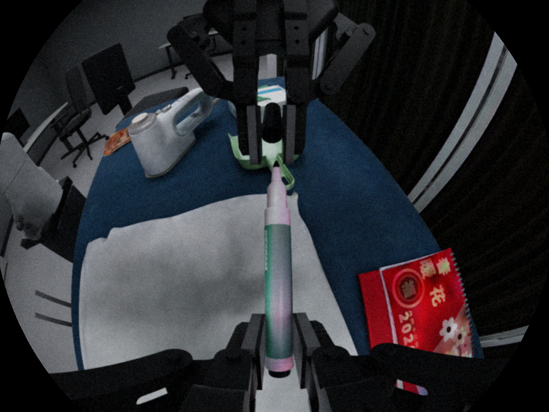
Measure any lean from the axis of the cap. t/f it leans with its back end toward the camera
false

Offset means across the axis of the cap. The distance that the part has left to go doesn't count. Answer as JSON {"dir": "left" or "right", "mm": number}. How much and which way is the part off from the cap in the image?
{"dir": "right", "mm": 2.9}

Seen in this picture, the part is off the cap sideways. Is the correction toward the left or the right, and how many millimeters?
Toward the left, 2.9 mm

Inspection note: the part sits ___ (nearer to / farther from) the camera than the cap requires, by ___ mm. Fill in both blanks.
Farther from, 5.7 mm
